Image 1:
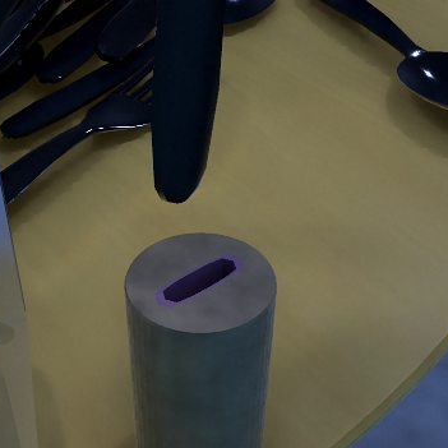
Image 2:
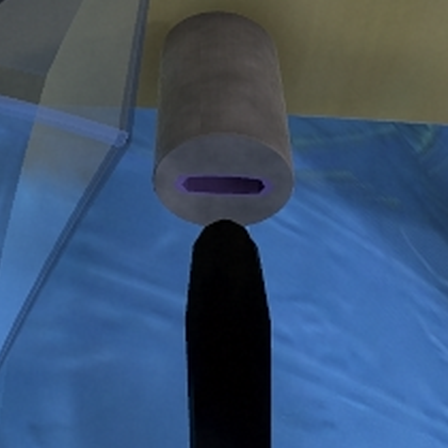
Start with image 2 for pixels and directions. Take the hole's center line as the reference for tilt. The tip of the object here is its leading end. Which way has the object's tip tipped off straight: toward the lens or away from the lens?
Toward the lens, by 4°.
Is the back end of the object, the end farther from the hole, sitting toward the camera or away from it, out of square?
Away from it
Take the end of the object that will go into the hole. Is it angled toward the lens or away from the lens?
Toward the lens
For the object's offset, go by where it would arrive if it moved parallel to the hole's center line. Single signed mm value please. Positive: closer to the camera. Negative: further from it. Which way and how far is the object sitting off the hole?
5.5
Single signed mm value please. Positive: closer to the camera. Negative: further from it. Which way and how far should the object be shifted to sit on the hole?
-5.5
